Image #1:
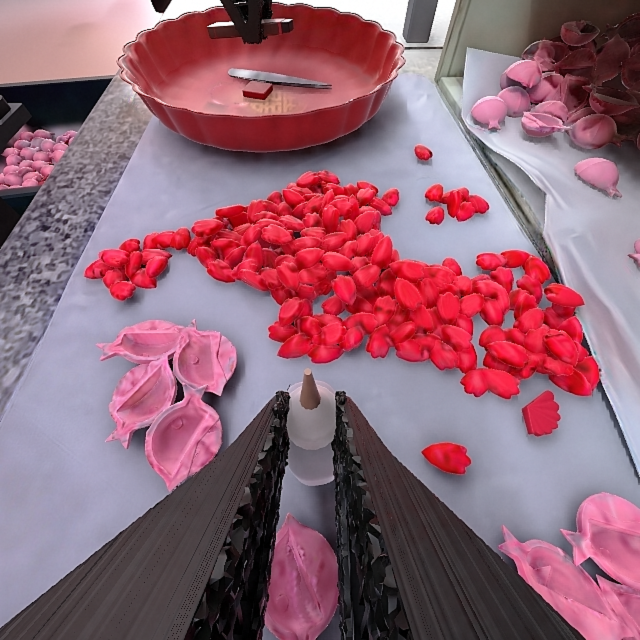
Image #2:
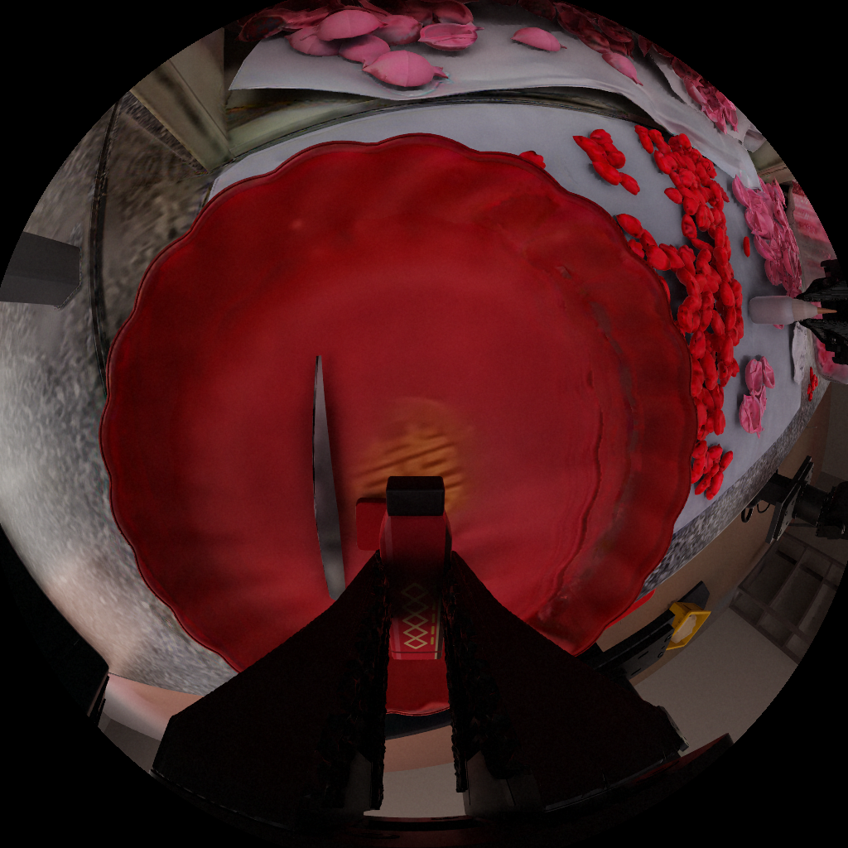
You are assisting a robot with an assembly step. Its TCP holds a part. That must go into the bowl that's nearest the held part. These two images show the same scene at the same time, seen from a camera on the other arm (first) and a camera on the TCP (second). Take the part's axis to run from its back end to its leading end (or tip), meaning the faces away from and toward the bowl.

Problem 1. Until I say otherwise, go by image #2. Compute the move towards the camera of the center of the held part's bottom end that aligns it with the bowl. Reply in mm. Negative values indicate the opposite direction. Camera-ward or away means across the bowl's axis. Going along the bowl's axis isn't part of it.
12

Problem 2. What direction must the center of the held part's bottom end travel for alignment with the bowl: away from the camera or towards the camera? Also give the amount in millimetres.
12 mm towards

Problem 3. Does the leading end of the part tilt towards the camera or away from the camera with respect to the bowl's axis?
Towards
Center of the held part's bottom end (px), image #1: [252, 35]
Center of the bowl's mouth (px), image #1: [265, 47]
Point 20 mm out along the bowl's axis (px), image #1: [261, 17]
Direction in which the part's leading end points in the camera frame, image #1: [0.08, 0.61, 0.78]
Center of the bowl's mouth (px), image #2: [423, 536]
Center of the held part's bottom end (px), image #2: [416, 580]
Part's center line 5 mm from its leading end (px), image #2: [416, 592]
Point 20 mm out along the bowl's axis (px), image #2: [433, 576]
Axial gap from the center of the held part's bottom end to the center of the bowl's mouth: 7 mm
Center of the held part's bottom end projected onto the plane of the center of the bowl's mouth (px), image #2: [414, 568]
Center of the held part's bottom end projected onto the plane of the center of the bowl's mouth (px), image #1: [253, 44]
